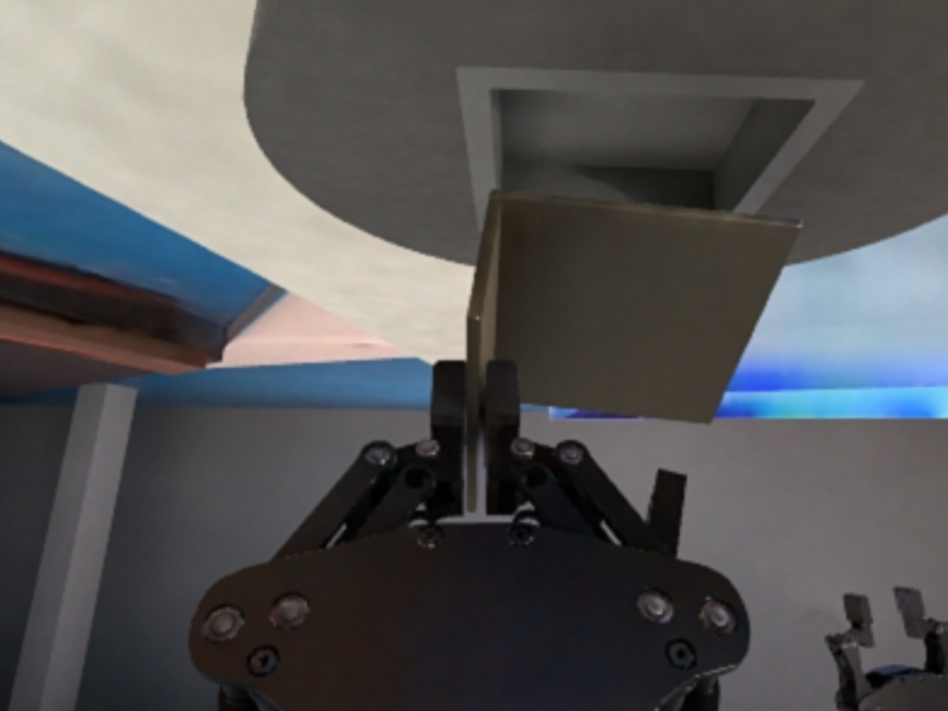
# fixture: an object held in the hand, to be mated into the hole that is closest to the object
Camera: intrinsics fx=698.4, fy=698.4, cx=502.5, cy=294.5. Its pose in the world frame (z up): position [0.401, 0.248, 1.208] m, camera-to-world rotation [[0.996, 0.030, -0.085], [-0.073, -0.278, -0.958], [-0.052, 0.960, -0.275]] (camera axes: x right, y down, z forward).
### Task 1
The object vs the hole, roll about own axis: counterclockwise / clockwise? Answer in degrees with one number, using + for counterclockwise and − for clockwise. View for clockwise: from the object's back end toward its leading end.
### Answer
-1
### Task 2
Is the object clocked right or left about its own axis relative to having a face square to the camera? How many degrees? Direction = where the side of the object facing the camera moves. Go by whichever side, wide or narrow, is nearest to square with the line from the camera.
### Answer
right, 9°
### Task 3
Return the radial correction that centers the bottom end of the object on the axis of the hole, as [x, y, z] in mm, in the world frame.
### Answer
[2.0, -0.8, 0.0]
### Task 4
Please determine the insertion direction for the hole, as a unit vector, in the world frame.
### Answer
[0.00, 0.00, -1.00]
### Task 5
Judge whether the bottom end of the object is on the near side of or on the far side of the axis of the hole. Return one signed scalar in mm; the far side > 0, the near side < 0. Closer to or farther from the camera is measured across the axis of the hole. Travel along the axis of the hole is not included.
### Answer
-1
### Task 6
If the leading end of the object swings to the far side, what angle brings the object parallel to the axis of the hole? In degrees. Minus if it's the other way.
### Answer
-28
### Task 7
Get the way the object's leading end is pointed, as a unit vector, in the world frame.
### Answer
[0.02, -0.47, -0.88]
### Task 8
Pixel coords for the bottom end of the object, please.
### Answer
x=616, y=319
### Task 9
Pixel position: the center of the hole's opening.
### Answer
x=624, y=175
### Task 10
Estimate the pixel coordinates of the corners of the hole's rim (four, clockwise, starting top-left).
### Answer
x=489, y=88, x=818, y=99, x=715, y=234, x=498, y=225
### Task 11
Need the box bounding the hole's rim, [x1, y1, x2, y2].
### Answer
[489, 88, 818, 234]
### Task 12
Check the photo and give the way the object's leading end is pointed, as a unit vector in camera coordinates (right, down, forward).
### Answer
[0.10, -0.72, 0.69]
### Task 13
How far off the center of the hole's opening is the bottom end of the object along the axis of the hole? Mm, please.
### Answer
42 mm
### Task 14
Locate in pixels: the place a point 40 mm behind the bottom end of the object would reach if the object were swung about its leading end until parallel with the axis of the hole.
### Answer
x=615, y=474
